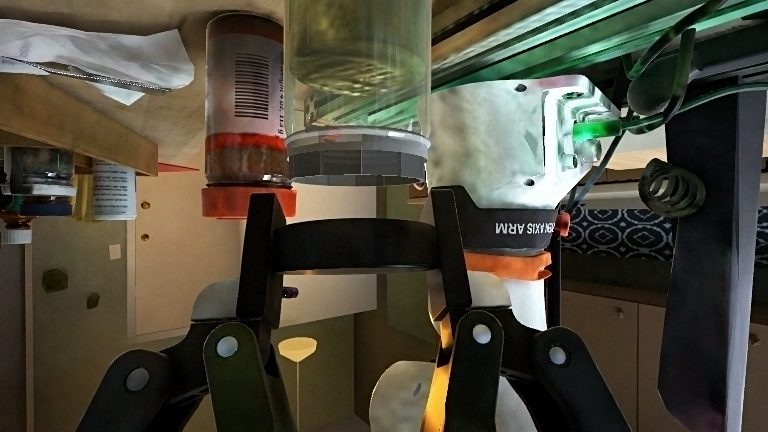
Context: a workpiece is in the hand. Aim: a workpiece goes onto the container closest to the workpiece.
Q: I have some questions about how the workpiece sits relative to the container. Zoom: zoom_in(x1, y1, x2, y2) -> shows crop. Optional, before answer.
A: zoom_in(240, 100, 490, 350)
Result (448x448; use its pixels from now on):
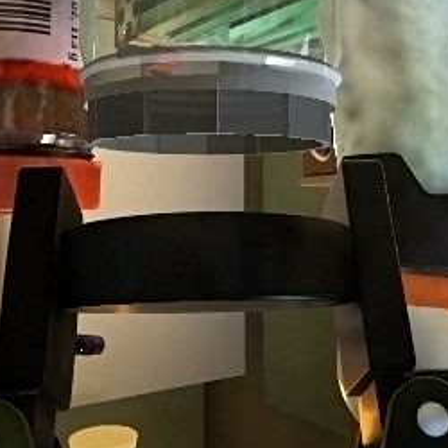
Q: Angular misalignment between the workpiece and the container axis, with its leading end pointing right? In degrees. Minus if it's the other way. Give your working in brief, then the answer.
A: Leading end at [208, 236]
10 mm back along its center line: [209, 293]
If it were straight, that would be at [208, 293]
The difference has a component of 0.7 px right
At about 5.7 px/mm, that's 0.7 / 5.7 = 0.1 mm
Its tail end leans asin(0.1 / 10) = 1° that way, so its leading end points left
Answer: -1
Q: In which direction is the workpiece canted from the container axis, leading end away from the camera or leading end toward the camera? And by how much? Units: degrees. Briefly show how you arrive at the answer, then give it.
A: If it were straight, the workpiece would be seen about 93° from end-on
It's seen about 82° from end-on
Its tail end leans 93 - 82 = 11° toward the camera, so its leading end points away from the camera
Answer: away, 11°
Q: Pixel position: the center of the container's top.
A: [210, 146]
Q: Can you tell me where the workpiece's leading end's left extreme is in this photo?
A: [62, 239]
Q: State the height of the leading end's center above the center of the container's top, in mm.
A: 16.4 mm
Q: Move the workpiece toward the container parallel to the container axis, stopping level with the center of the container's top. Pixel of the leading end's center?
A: [208, 143]
